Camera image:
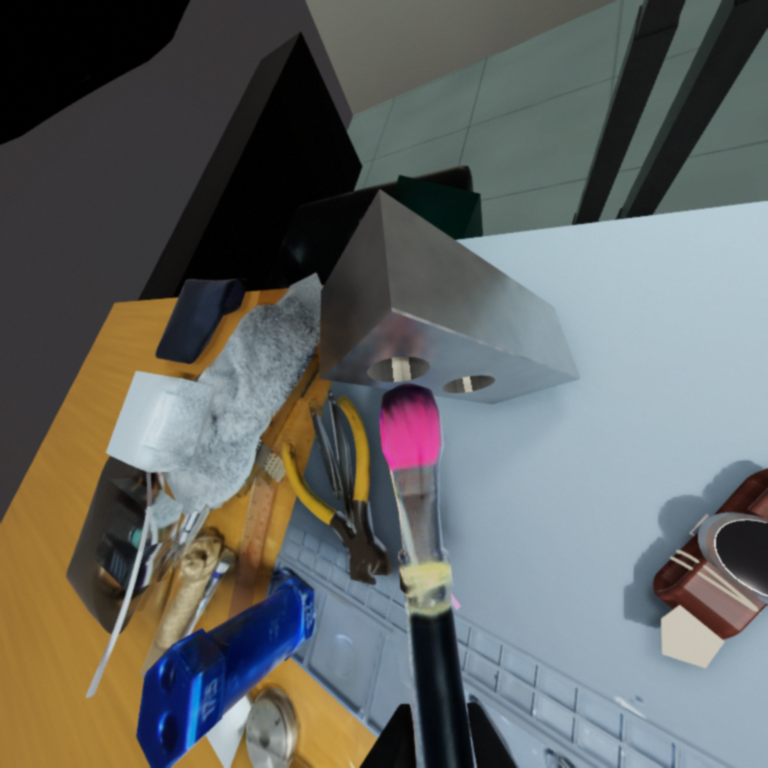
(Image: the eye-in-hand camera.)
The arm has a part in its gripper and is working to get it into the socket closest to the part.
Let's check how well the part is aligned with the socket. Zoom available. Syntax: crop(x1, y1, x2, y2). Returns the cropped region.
crop(200, 250, 580, 630)
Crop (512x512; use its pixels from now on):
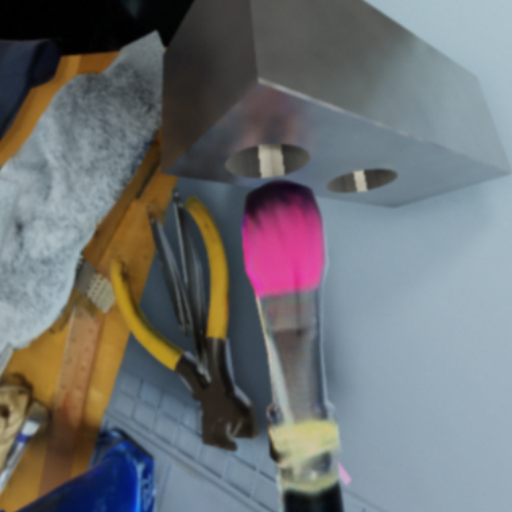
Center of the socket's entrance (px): (267, 163)
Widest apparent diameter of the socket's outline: 85 px
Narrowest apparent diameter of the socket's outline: 33 px
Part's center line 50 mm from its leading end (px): (297, 377)
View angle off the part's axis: 69 degrees
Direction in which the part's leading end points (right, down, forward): [-0.06, -0.92, 0.38]
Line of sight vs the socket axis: 67 degrees
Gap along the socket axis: 4.4 mm
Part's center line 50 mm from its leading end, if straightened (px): (299, 376)
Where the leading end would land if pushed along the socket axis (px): (276, 170)

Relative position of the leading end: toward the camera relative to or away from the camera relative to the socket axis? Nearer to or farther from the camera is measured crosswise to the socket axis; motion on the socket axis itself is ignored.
Away

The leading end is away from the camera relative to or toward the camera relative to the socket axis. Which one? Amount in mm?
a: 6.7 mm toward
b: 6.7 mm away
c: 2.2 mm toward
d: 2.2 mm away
b

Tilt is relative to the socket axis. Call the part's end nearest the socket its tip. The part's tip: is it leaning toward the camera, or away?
away

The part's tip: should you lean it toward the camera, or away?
toward
